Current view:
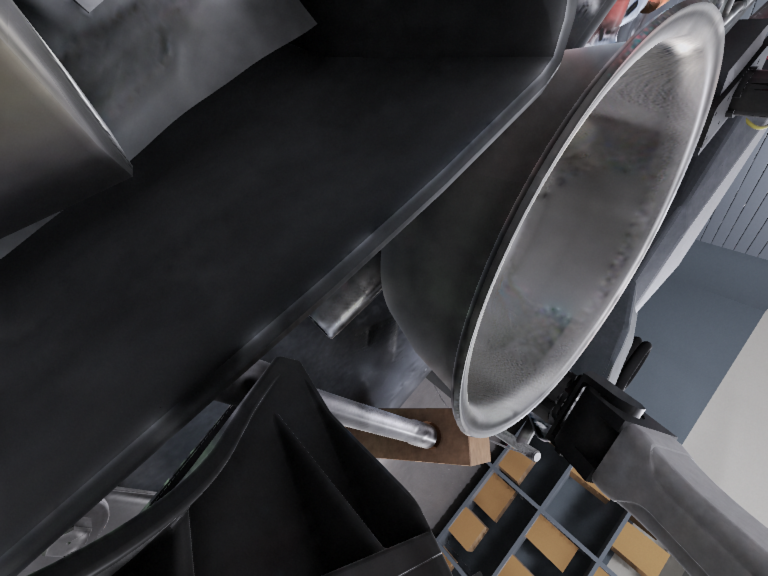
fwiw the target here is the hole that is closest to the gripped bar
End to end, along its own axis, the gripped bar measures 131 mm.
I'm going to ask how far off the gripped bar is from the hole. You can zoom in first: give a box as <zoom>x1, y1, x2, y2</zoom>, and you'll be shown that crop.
<zoom>360, 370, 460, 470</zoom>
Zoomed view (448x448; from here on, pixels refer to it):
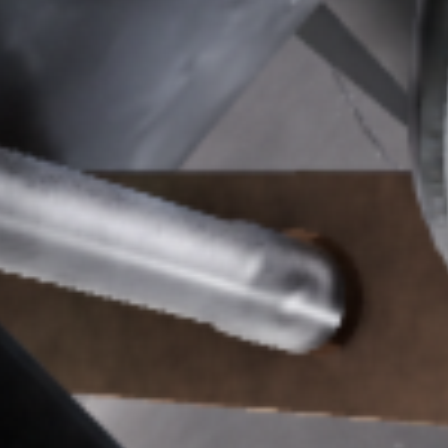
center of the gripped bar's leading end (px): (299, 293)
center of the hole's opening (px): (306, 289)
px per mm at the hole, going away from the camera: 6.9
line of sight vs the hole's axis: 27 degrees
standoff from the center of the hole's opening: 3.0 mm
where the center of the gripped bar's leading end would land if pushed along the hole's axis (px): (309, 292)
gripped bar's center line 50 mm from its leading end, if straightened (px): (73, 303)

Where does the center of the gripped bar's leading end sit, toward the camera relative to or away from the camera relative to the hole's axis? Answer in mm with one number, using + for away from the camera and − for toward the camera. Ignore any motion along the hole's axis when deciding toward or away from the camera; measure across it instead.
-0.4

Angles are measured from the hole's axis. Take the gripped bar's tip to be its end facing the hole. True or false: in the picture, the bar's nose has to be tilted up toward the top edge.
True

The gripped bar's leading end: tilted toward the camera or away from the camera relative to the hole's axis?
toward

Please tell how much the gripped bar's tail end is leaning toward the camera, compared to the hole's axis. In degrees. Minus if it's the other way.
-7
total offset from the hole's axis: 0.6 mm
